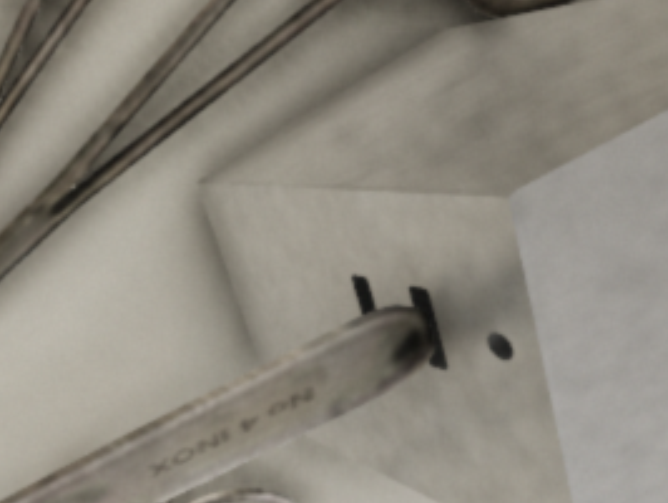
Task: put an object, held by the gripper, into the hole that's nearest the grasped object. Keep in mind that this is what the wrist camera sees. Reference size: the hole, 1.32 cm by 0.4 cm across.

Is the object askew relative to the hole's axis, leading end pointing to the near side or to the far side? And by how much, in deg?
Far side, 5.4 degrees

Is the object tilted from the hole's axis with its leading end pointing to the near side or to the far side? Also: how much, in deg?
Far side, 5.4 degrees

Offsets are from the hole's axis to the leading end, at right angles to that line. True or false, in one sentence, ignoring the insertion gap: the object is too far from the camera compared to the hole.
False, it is not too far from the camera.
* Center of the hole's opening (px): [428, 328]
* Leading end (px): [426, 328]
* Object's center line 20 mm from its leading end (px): [273, 404]
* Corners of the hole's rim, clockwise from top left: [407, 285], [427, 288], [449, 371], [429, 365]
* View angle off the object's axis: 60.9 degrees
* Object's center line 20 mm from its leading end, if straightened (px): [268, 407]
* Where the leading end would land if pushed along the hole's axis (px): [436, 323]
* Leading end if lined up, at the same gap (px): [418, 333]
